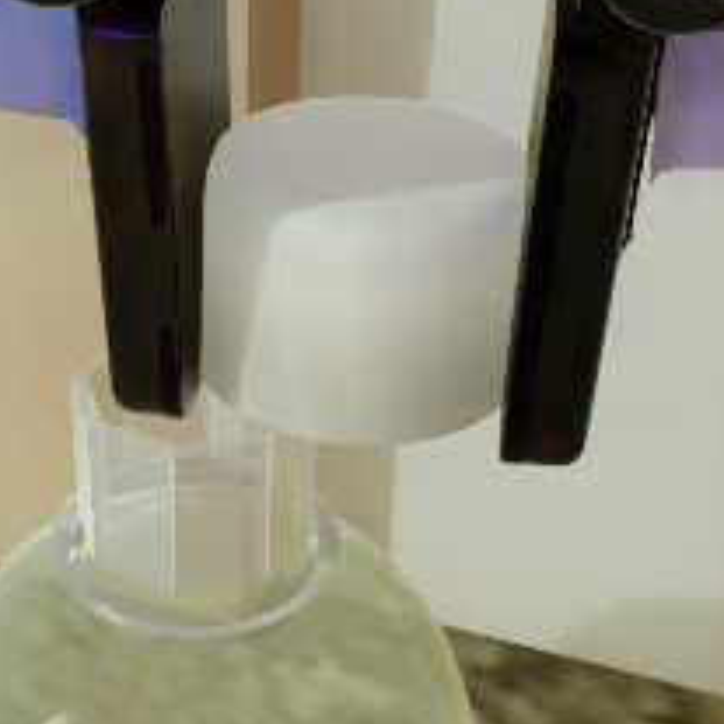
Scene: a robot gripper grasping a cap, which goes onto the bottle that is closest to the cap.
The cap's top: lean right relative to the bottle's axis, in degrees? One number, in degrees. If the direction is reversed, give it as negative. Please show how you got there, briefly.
Bottom at [354, 358]
10 mm back along its center line: [363, 255]
If it were straight, that would be at [361, 255]
The difference has a component of 2.4 px right
At about 12.05 px/mm, that's 2.4 / 12.05 = 0.2 mm
Its top leans asin(0.2 / 10) = 1° that way, so its bottom points left
Final answer: 1

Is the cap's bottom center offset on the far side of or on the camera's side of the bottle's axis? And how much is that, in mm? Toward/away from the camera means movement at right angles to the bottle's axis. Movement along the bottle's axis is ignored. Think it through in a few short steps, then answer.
Bottom at [354, 358], bottle at [192, 384]
Gap along the axis ≈ 4.4 mm
Pushed straight on, it lands at [352, 401]
Its miss has a component of 13.4 px towards the camera
Scale that way ≈ 5.94 px/mm
Offset = 13.4 / 5.94 = 2.3 mm
Final answer: 2.3 mm to the camera's side

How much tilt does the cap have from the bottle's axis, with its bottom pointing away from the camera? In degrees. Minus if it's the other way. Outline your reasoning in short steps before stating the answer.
If it were straight, the cap would be seen about 59° from end-on
It's seen about 60° from end-on
Its top leans 60 - 59 = 1° away from the camera, so its bottom points towards the camera
Final answer: -1
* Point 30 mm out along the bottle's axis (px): [189, 64]
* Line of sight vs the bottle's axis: 58 deg
